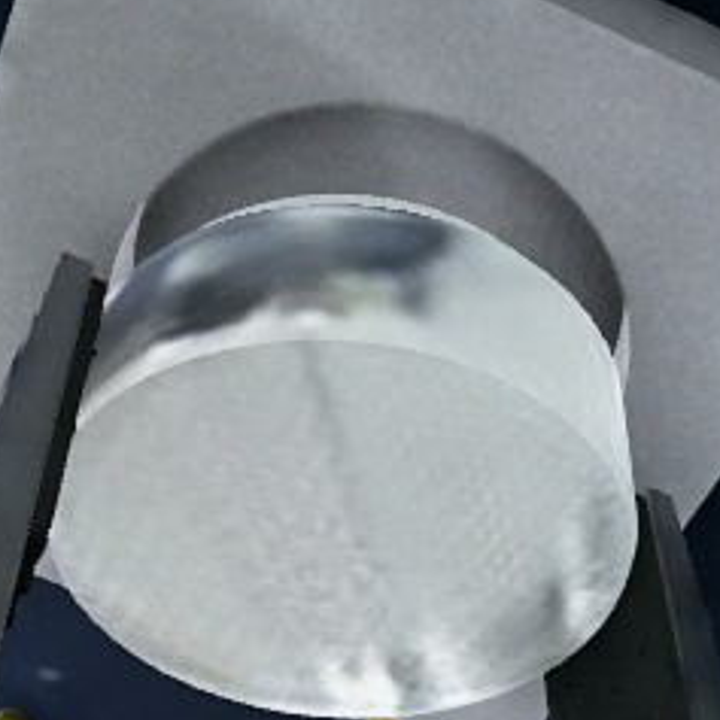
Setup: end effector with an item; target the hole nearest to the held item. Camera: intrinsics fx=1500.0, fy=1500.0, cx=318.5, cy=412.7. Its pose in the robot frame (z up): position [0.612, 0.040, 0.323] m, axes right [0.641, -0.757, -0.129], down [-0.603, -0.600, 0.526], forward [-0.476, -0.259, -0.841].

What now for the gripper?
Tilt the item's tail end 6° left and 12° closer to the camera, pivoting on its leading end. Shift the item 1.2 mm right. Then push it straight in.
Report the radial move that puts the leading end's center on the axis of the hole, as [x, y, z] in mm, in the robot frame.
[0.7, -1.0, 0.0]
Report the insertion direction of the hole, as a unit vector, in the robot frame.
[0.00, 0.00, -1.00]
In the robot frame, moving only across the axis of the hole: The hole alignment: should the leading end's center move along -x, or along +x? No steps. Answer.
+x
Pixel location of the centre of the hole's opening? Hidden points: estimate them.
x=362, y=352
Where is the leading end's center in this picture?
x=347, y=381
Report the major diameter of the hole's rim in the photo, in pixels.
526
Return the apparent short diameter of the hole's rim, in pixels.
454
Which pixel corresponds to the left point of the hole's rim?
x=107, y=297
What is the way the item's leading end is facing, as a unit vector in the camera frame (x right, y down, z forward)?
[0.07, -0.71, 0.70]
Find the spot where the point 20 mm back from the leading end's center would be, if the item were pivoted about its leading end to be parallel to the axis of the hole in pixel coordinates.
x=328, y=465
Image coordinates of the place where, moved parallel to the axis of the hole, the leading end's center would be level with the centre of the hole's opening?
x=353, y=351
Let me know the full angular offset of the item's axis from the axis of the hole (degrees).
14
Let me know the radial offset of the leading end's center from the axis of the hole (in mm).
1.2
